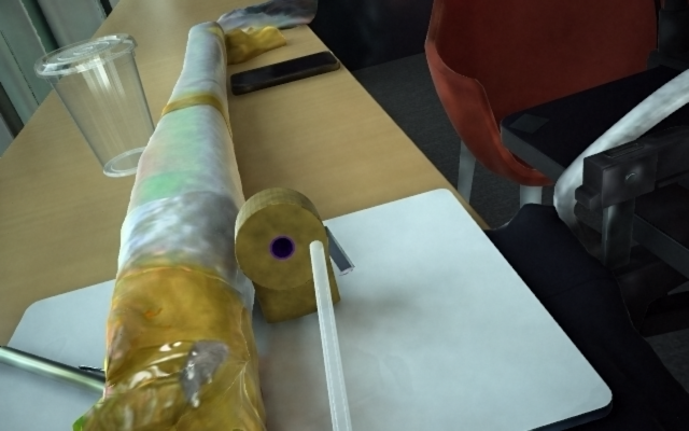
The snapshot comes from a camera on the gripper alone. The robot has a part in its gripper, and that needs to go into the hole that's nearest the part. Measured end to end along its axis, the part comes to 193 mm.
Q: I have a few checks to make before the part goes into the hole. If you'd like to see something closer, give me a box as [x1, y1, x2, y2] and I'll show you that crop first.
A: [260, 170, 400, 310]
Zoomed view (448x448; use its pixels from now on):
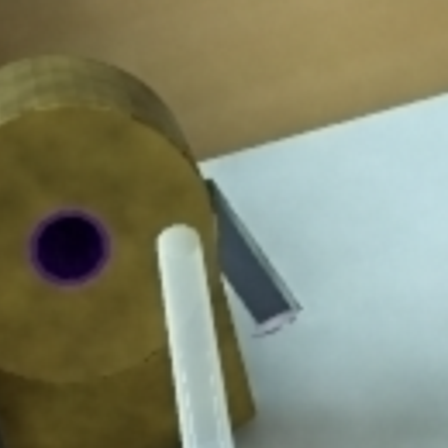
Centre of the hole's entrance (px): [69, 248]
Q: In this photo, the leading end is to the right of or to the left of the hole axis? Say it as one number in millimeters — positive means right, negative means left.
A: 15
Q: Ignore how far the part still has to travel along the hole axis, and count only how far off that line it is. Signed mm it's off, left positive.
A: -15 mm
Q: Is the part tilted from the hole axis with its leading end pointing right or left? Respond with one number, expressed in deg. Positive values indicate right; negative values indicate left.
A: 6.1
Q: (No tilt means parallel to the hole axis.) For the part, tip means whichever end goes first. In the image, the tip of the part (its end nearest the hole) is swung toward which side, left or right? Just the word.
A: right
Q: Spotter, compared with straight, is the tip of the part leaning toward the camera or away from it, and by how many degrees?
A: Toward the camera, 17.4°
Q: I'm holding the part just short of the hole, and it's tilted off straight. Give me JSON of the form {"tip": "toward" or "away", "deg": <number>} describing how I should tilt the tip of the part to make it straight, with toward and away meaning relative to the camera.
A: {"tip": "away", "deg": 17.4}
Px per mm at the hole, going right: 7.1
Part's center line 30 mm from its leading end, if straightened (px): [210, 330]
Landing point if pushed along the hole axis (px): [168, 213]
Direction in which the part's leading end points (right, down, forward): [-0.13, -0.59, 0.79]
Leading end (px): [178, 241]
